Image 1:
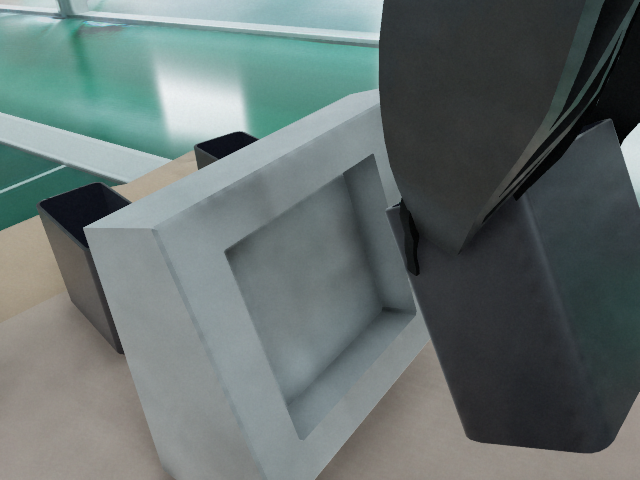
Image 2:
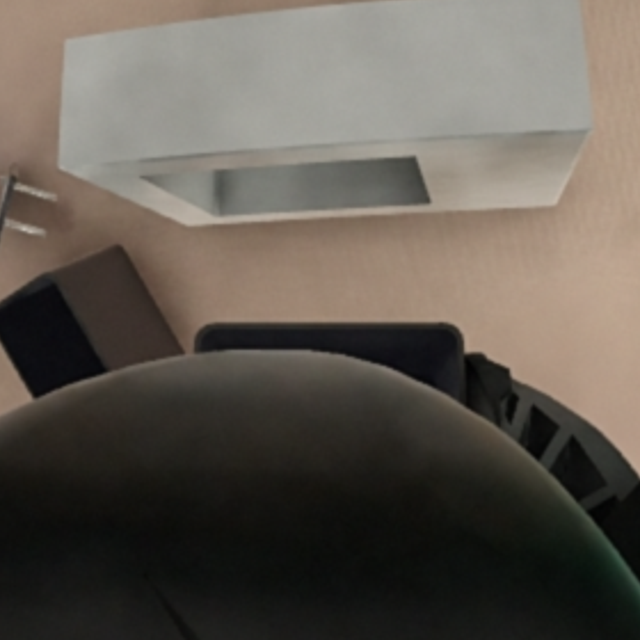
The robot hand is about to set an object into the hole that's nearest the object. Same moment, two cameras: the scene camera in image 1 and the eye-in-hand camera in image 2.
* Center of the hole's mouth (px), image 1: (339, 288)
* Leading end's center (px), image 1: (482, 279)
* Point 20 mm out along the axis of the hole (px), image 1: (402, 294)
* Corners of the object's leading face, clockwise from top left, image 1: (378, 211), (498, 153), (557, 328), (462, 441)
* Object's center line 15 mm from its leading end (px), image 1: (545, 270)
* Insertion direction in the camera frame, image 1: [-0.74, -0.02, 0.67]
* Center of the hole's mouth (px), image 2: (299, 190)
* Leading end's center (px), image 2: (332, 349)
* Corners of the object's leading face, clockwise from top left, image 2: (199, 322), (458, 322), (436, 370), (234, 370)
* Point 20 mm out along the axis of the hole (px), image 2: (301, 274)
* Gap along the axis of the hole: 38.1 mm
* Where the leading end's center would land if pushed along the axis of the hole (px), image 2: (327, 187)
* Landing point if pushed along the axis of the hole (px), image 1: (353, 270)

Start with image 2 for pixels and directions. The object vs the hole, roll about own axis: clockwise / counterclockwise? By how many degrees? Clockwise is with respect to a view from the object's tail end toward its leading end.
9° clockwise

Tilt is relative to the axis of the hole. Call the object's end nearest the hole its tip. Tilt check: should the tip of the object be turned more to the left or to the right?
left

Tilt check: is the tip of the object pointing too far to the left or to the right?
right

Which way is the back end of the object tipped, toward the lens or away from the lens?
Toward the lens

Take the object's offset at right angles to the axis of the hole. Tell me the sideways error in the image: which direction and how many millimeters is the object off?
Right, 6.8 mm

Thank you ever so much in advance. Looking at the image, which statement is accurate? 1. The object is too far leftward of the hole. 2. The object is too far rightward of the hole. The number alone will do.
2

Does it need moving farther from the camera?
Yes.

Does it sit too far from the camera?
No.

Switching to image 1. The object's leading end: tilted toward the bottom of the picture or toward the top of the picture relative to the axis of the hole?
Down

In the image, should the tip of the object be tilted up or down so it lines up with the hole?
up
